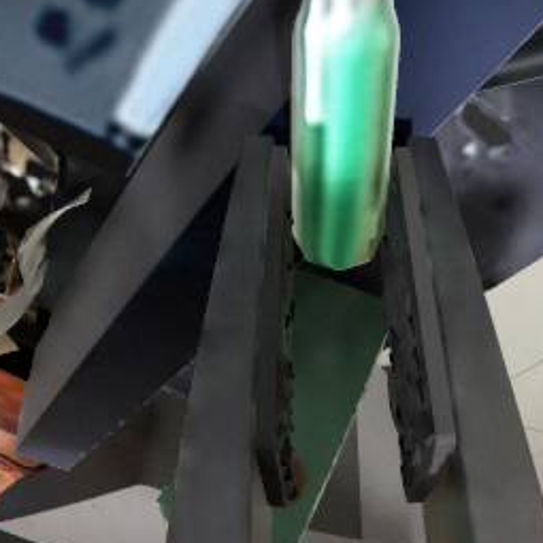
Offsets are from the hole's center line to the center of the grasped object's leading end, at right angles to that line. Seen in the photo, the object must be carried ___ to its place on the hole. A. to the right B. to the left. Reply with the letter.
B

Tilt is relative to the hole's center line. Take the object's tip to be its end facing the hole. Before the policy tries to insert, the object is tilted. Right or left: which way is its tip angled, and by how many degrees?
Right, 6 degrees

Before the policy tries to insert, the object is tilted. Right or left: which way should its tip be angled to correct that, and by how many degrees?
Left, 6 degrees

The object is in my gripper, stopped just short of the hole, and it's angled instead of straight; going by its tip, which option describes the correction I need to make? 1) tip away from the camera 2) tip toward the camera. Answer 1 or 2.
1
